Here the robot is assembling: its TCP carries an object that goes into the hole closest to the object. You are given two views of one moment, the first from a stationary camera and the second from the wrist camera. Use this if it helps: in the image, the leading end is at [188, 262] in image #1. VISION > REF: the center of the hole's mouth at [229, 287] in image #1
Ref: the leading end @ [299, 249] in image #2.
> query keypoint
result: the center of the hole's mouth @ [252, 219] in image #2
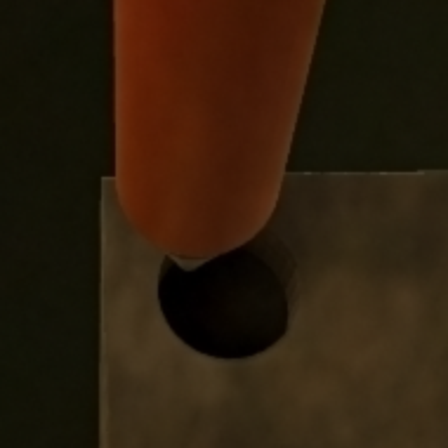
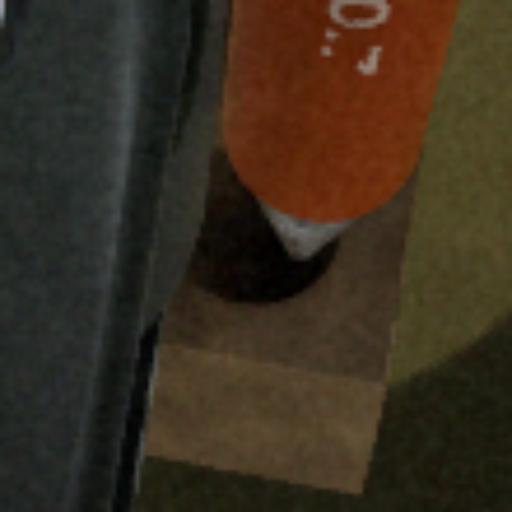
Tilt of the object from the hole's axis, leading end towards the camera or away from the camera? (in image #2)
away
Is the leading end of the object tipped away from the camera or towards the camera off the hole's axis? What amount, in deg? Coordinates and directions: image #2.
away, 5°
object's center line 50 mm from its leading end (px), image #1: [214, 40]
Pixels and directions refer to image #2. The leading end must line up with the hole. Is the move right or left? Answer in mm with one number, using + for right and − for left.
-3
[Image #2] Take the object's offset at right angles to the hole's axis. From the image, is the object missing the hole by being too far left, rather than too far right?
No
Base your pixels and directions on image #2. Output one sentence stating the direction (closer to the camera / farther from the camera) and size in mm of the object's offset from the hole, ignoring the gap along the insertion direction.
The object is 2 mm closer to the camera.
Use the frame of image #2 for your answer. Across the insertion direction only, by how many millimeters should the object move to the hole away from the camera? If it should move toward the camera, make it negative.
+2 mm
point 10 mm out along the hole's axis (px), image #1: [237, 265]
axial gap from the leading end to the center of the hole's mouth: 1 mm
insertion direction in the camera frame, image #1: [-0.08, 0.14, 0.99]
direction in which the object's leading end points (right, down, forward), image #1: [-0.07, 0.23, 0.97]
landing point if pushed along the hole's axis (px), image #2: [298, 256]
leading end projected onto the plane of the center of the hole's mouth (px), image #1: [187, 264]
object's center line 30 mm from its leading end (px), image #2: [329, 80]
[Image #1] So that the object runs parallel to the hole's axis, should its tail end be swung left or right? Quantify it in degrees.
right, 1°
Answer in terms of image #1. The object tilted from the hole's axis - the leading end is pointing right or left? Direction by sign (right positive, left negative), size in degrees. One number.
+1
